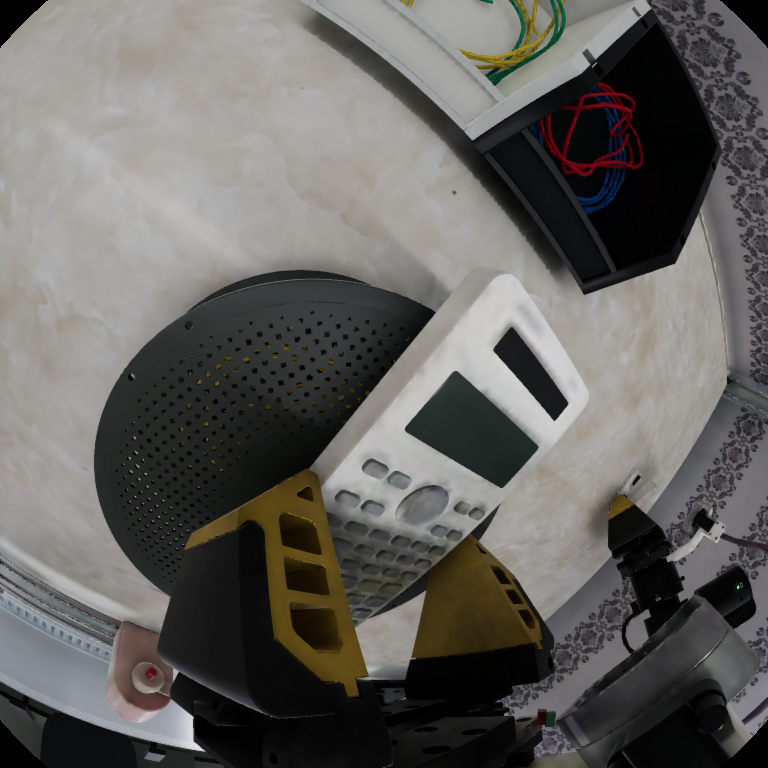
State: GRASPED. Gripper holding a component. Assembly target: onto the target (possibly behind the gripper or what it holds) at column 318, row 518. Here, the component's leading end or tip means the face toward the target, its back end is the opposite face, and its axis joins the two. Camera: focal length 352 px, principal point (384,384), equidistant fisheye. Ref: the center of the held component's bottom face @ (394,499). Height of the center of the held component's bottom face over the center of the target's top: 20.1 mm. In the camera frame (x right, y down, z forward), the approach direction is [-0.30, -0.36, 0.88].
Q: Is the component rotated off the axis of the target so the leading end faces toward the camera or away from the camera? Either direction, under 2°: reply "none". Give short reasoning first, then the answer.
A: If it were straight, the component would be seen about 44° from end-on
It's seen about 51° from end-on
Its back end leans 51 - 44 = 7° away from the camera, so its leading end points toward the camera
Final answer: toward
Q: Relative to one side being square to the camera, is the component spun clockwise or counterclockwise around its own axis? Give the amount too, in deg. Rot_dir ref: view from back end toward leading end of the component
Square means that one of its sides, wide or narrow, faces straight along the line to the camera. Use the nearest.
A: counterclockwise, 27°
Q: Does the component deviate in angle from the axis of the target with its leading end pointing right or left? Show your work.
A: Leading end at (394,499)
10 mm back along its center line: (404,517)
If it were straight, that would be at (403,516)
The difference has a component of 0.9 px right
At about 2.81 px/mm, that's 0.9 / 2.81 = 0.3 mm
Its back end leans asin(0.3 / 10) = 2° that way, so its leading end points left
Final answer: left
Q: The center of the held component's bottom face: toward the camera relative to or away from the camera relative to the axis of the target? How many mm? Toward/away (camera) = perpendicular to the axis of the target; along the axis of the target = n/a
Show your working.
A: Leading end at (394,499), target at (318,518)
Gap along the axis ≈ 20.1 mm
Pushed straight on, it lands at (378,469)
Its miss has a component of 27.7 px toward the camera
Scale that way ≈ 1.75 px/mm
Offset = 27.7 / 1.75 = 15.8 mm
Final answer: toward, 15.8 mm
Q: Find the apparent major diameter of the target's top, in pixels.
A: 422 px
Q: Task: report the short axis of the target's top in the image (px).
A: 349 px
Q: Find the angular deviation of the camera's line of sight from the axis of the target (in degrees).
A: 43°
